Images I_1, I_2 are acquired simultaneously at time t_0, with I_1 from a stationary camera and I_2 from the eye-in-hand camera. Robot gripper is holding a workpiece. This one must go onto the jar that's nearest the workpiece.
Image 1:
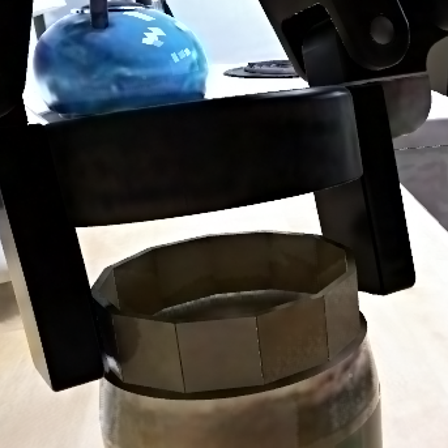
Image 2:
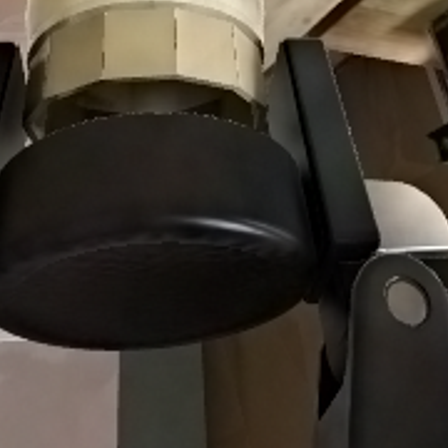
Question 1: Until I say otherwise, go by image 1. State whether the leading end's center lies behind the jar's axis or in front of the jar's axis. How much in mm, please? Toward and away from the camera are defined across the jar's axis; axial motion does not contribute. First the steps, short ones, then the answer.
Image 1: leading end at (216, 199), jar at (229, 269)
Image 2: leading end at (150, 194), jar at (148, 130)
Let g be the gap along the axis, d the offset away from image 1's camera, and s the offset to the right in image 1
s ≈ -0.6 mm
In image 1 it looks 11.5 mm out along the axis: 0.94 g + 0.33 d = 11.5
In image 2 it looks 9.8 mm out along the axis: 0.93 g - 0.34 d + 0.12 s = 9.8
Solving: g = 11.4 mm, d = 2.3 mm
Answer: 2.3 mm behind
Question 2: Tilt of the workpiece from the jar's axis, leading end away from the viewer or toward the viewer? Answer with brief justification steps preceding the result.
If it were straight, the workpiece would be seen about 75° from end-on
It's seen about 84° from end-on
Its tail end leans 84 - 75 = 9° away from the viewer, so its leading end points toward the viewer
Answer: toward
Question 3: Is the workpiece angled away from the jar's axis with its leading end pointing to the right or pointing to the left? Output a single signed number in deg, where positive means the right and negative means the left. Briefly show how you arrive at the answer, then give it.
Leading end at (216, 199)
10 mm back along its center line: (204, 138)
If it were straight, that would be at (209, 139)
The difference has a component of 4.3 px to the left
At about 6.5 px/mm, that's 4.3 / 6.5 = 0.7 mm
Its tail end leans asin(0.7 / 10) = 4° that way, so its leading end points to the right
Answer: 4
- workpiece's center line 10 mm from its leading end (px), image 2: (150, 260)
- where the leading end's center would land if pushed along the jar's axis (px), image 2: (149, 124)
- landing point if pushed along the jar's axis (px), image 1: (224, 265)
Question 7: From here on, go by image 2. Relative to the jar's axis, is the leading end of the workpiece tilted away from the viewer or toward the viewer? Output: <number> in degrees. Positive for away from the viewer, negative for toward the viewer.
9
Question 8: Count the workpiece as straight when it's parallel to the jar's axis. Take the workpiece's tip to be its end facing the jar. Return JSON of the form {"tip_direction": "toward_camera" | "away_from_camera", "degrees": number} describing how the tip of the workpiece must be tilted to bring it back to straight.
{"tip_direction": "toward_camera", "degrees": 9}
